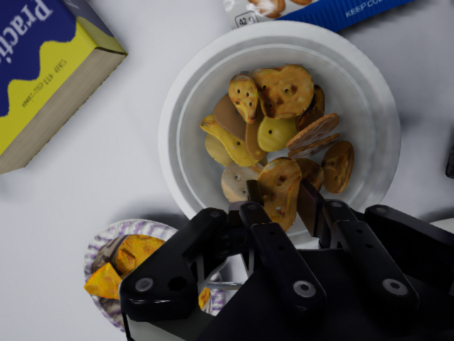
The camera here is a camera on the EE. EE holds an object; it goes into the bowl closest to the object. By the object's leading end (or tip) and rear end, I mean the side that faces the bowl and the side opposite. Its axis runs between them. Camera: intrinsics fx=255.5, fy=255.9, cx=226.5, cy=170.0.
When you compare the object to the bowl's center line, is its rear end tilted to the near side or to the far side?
Far side
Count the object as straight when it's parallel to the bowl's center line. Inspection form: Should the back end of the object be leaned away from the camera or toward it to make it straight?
The back end should be leaned 5° toward the camera.
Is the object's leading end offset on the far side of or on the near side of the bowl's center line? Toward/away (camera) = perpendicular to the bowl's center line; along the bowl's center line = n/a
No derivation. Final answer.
Far side
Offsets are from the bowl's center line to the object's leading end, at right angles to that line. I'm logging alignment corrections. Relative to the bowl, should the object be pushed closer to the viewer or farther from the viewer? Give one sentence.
It should be pushed closer to the viewer.
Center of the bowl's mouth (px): (267, 154)
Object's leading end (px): (275, 196)
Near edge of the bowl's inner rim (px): (279, 34)
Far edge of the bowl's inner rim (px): (258, 247)
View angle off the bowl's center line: 13°
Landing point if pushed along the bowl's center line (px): (275, 194)
